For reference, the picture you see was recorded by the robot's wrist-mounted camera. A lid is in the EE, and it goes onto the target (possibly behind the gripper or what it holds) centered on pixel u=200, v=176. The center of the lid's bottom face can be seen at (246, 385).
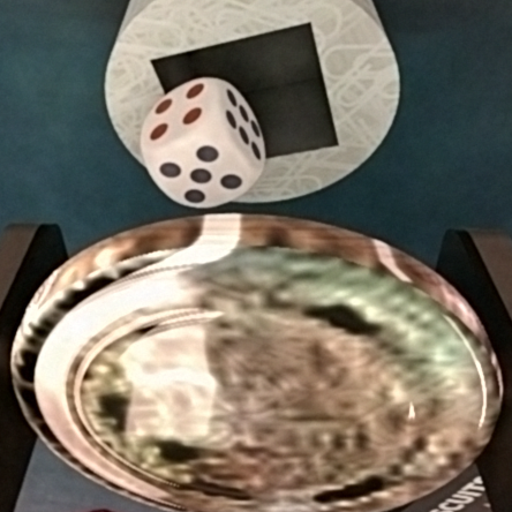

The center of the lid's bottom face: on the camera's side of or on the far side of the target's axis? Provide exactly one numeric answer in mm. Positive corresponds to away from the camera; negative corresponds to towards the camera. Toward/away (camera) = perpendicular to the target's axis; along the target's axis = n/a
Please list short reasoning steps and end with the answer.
Leading end at (246, 385), target at (200, 176)
Gap along the axis ≈ 32.4 mm
Pushed straight on, it lands at (245, 195)
Its miss has a component of 17.4 px away from the camera
Scale that way ≈ 3.93 px/mm
Offset = 17.4 / 3.93 = 4.4 mm
Answer: 4.4
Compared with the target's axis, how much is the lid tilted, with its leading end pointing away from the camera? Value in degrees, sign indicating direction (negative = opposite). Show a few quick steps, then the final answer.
If it were straight, the lid would be seen about 65° from end-on
It's seen about 59° from end-on
Its rear end leans 65 - 59 = 6° towards the camera, so its leading end points away from the camera
Answer: 6
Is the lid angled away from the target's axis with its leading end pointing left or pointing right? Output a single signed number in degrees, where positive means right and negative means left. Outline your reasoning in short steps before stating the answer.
Leading end at (246, 385)
10 mm back along its center line: (246, 471)
If it were straight, that would be at (246, 476)
The difference has a component of 1.1 px left
At about 8.79 px/mm, that's 1.1 / 8.79 = 0.1 mm
Its rear end leans asin(0.1 / 10) = 1° that way, so its leading end points right
Answer: 1
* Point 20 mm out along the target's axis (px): (192, 277)
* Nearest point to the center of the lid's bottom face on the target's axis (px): (184, 364)
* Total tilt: 6 deg
